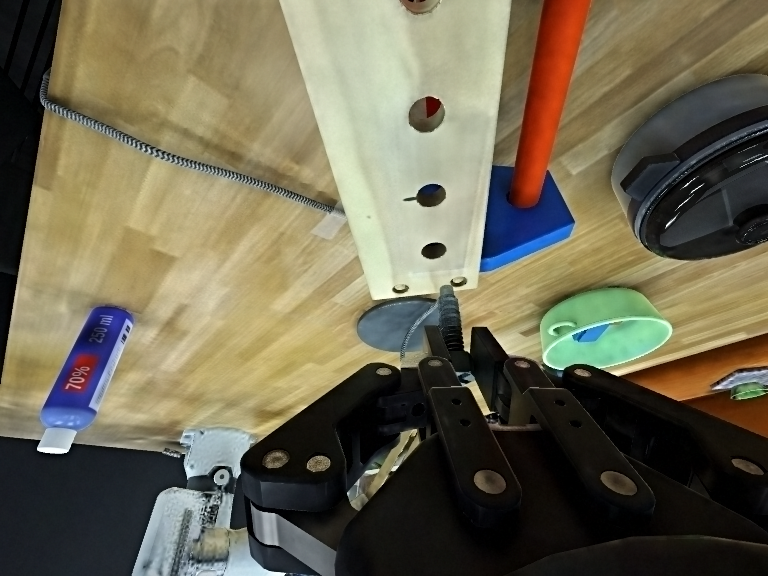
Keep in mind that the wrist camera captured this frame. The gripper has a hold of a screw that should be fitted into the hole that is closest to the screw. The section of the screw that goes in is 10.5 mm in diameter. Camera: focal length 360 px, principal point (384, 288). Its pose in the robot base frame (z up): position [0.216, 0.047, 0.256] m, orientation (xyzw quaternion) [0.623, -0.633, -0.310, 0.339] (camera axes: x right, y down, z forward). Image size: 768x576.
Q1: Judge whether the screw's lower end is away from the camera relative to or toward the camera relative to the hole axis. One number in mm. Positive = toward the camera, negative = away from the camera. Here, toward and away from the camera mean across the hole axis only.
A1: -6
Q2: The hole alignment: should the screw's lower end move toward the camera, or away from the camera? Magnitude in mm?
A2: Toward, 6 mm
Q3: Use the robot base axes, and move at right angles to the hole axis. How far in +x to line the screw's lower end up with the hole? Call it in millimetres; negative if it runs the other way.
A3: 5
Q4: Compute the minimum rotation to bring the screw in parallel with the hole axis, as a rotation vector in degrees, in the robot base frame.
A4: [3, 0, 0]
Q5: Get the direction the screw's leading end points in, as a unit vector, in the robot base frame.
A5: [-0.01, -0.05, -1.00]
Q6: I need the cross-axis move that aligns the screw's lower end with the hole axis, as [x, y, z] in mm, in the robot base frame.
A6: [5.2, 4.6, 0.0]
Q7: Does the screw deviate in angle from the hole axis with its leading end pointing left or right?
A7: Right
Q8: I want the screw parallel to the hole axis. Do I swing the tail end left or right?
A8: Right
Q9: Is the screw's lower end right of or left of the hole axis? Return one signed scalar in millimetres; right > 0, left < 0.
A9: 3
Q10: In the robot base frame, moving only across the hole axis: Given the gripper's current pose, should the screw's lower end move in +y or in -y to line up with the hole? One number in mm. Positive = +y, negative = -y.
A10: 5
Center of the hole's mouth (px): (433, 251)
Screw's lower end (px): (446, 288)
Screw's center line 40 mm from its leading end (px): (453, 356)
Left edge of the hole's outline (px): (421, 253)
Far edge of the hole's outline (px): (435, 258)
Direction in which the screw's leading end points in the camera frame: [0.01, -0.81, 0.58]
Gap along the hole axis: 22 mm
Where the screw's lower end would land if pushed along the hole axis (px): (440, 256)
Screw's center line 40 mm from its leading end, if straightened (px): (458, 356)
